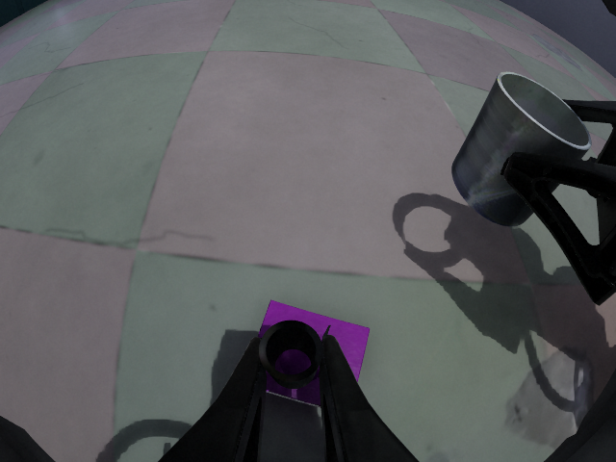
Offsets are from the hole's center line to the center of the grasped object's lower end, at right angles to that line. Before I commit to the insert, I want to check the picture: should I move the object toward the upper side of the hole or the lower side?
Move it toward the upper side in the picture.

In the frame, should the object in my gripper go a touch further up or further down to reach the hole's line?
up

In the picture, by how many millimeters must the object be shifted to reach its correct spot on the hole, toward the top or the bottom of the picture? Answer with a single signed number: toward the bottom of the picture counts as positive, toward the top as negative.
-6.1 mm

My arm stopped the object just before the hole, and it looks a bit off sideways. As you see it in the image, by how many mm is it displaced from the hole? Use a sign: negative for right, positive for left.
+5.1 mm

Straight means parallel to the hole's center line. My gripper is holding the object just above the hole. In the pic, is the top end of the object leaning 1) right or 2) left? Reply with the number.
2

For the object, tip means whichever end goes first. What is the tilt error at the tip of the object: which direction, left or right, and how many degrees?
Right, 3°

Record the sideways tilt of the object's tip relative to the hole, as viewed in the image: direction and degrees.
Right, 3°
